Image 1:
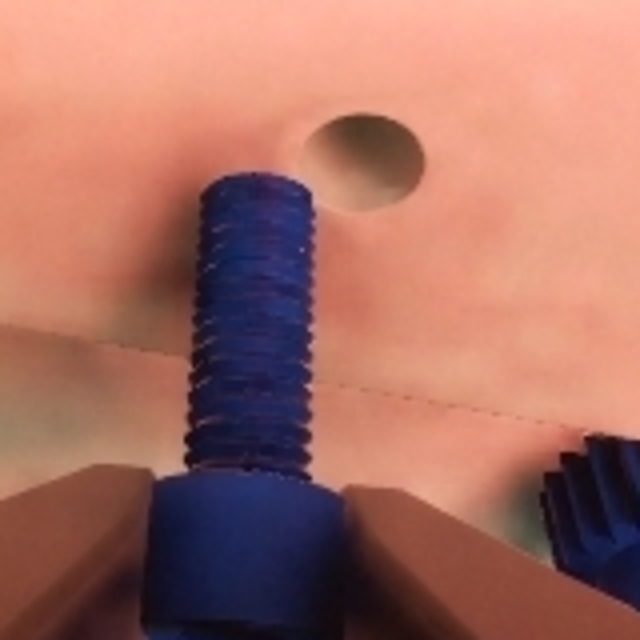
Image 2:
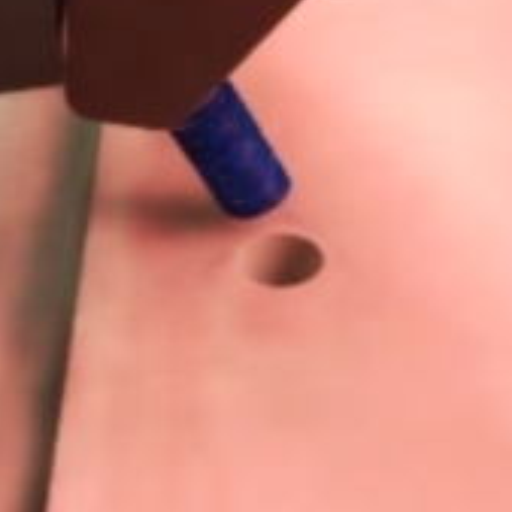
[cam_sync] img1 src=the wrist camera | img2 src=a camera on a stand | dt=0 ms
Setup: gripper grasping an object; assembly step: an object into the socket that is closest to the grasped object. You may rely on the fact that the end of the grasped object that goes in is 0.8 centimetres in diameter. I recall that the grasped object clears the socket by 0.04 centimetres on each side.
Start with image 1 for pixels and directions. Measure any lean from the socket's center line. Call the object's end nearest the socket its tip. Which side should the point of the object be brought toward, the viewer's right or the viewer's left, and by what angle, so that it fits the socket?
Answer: The viewer's left, 4°
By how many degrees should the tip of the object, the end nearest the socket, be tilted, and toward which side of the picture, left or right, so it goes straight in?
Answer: 4° to the left
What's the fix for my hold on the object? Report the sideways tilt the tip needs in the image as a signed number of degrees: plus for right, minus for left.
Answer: -4°
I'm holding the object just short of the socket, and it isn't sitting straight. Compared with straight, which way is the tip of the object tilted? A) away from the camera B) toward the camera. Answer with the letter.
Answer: B
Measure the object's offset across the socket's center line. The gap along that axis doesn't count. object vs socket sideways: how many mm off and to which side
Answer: 7 mm, left
